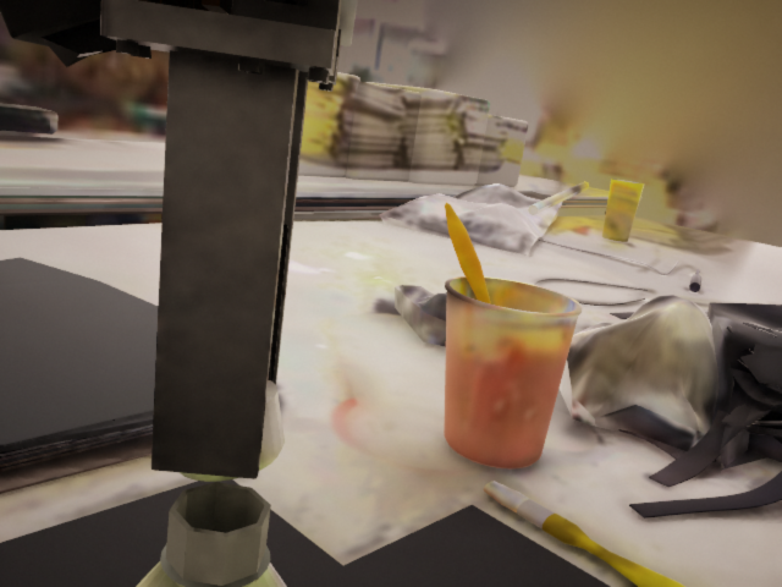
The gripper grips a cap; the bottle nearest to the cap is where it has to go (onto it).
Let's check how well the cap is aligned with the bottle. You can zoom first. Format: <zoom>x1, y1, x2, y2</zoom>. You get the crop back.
<zoom>130, 390, 300, 560</zoom>
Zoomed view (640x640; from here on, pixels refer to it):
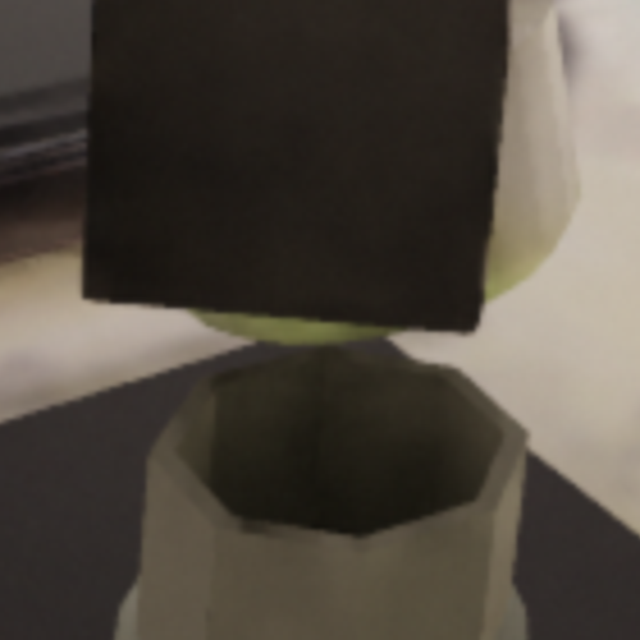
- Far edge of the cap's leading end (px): (381, 160)
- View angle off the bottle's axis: 58 deg
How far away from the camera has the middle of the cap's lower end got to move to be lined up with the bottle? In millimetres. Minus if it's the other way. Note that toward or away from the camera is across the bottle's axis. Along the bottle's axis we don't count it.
-14.4
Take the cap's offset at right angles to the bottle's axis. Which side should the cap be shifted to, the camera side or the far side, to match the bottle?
The camera side, 14.4 mm.
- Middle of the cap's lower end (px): (371, 247)
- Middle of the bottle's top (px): (345, 443)
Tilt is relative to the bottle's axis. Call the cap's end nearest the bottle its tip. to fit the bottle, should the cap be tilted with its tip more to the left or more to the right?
left
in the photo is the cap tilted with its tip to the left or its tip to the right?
right
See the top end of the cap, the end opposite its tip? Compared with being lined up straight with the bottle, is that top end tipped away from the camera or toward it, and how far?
Away from the camera, 2 degrees.
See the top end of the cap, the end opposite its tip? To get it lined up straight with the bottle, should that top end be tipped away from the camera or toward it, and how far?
Toward the camera, 2 degrees.
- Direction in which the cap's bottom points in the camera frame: [0.06, 0.97, 0.24]
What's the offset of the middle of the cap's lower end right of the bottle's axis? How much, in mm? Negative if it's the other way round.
0.4
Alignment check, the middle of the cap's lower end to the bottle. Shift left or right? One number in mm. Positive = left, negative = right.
0.4
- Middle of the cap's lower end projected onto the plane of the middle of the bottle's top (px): (363, 326)
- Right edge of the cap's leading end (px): (577, 219)
